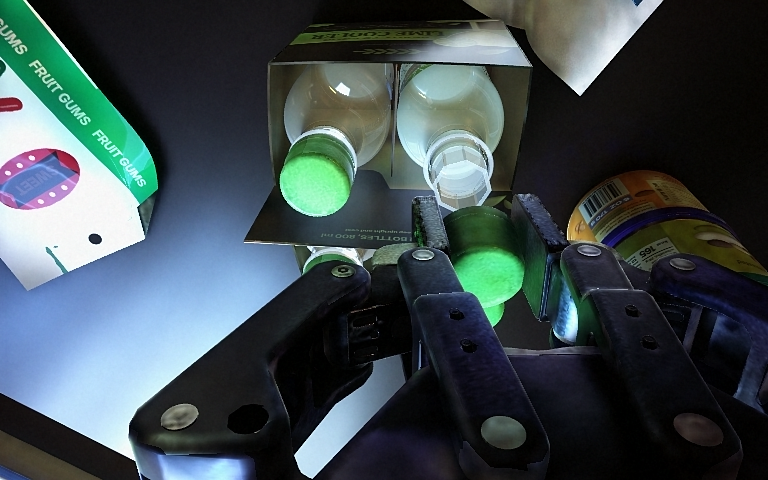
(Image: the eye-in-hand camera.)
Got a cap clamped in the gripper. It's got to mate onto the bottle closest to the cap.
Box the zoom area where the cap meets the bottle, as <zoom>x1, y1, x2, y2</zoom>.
<zoom>380, 140, 560, 320</zoom>
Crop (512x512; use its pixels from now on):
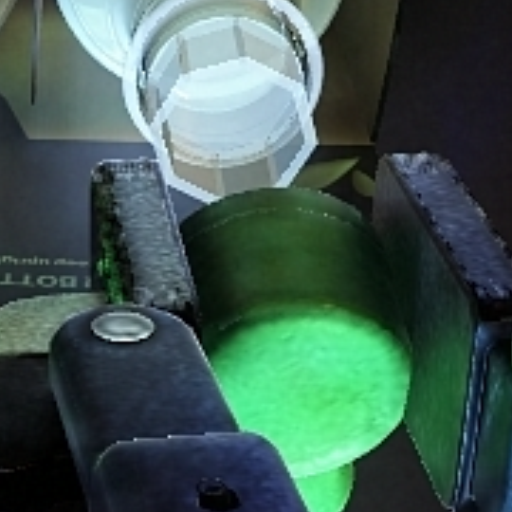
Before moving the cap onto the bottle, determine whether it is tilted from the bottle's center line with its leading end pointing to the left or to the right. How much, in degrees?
1.2° left
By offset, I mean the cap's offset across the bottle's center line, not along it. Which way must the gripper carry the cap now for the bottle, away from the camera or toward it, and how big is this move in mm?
Toward the camera, 2 mm.
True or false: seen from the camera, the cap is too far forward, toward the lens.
False
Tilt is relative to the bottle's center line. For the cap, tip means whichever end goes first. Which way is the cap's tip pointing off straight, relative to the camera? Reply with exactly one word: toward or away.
toward
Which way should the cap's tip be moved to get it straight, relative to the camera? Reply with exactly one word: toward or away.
away
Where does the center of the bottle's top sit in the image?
[232, 134]
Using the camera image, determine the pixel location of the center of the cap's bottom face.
[266, 283]
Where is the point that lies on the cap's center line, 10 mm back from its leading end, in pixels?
[280, 346]
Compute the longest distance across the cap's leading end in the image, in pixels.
245
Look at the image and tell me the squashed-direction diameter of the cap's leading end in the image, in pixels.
183
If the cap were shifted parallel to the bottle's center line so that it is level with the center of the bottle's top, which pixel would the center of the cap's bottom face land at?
[241, 148]
